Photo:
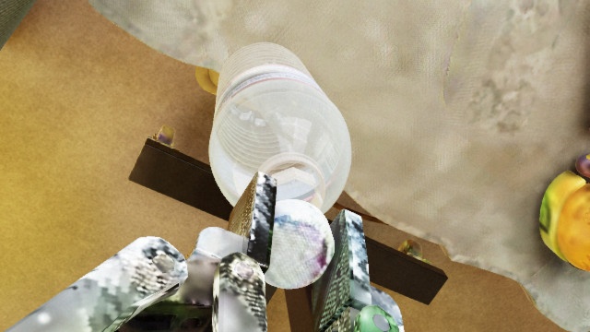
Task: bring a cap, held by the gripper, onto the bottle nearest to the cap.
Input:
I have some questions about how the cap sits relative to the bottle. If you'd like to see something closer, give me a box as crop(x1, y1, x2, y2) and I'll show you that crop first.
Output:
crop(200, 160, 350, 310)
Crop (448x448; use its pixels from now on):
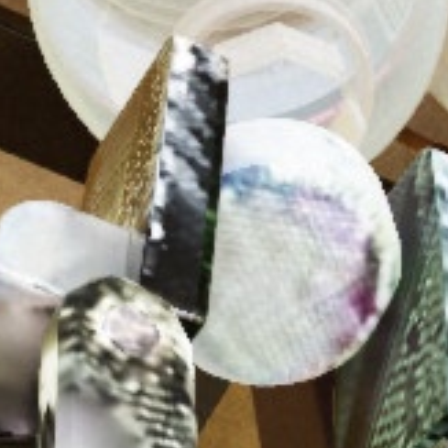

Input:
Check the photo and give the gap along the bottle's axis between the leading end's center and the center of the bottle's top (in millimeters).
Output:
22.8 mm

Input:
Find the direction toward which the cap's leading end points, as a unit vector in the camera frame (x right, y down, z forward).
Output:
[-0.11, -0.34, 0.93]

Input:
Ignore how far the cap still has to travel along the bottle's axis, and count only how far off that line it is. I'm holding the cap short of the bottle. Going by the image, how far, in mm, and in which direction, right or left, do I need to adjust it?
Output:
4.3 mm, right

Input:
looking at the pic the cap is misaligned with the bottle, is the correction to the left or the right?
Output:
to the right

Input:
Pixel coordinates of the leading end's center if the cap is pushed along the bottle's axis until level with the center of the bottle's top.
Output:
(245, 137)

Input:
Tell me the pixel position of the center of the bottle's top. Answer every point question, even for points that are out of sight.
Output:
(279, 128)

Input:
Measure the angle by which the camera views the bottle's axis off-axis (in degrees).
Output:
27°

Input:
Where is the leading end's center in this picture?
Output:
(265, 231)

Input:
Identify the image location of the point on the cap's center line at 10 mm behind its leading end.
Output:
(275, 277)

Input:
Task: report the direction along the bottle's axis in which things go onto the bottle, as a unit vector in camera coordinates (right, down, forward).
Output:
[-0.12, -0.37, 0.92]
